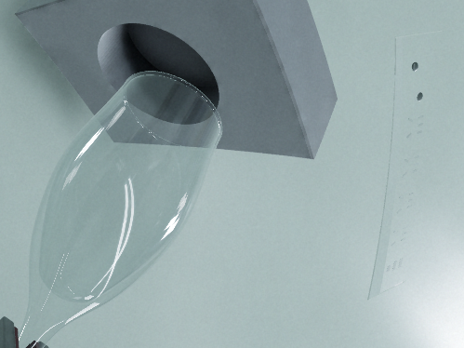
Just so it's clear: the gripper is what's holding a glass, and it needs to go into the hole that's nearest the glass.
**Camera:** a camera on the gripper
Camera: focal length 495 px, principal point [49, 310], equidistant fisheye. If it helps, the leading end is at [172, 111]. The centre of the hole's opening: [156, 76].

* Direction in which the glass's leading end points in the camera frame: [0.52, -0.84, 0.16]
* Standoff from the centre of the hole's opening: 6.4 mm
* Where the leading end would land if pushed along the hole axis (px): [178, 102]
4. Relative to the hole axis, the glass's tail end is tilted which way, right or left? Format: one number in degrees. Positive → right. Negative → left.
0.4
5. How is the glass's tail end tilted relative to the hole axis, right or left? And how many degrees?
Right, 0.4°
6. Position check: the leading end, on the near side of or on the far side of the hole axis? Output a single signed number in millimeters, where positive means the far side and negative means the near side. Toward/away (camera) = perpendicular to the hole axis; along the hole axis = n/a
7.1
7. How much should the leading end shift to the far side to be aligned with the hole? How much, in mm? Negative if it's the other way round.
-7.1
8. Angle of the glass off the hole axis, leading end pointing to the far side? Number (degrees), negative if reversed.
0.4
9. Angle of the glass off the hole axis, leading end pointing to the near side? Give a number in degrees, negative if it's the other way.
-0.4
